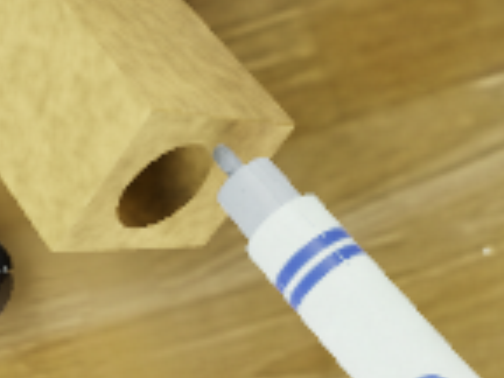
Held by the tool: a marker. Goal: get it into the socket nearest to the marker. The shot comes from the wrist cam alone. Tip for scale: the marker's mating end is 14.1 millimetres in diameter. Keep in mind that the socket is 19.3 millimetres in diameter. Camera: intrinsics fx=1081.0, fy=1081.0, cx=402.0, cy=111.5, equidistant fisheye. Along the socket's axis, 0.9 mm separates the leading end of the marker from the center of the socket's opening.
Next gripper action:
Swing the marker's back end 4° towards the camera, pivoting on its leading end. Shift the marker 11 mm left. Then push it straight in.
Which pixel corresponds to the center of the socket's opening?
[165, 187]
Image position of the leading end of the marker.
[216, 147]
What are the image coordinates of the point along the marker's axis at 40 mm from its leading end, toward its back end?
[370, 328]
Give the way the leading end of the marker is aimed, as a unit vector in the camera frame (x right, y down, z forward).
[-0.65, -0.68, 0.33]
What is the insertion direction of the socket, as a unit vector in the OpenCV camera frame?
[-0.65, -0.65, 0.39]
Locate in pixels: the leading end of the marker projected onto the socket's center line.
[168, 191]
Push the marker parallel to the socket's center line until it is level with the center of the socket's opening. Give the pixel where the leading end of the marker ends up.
[212, 143]
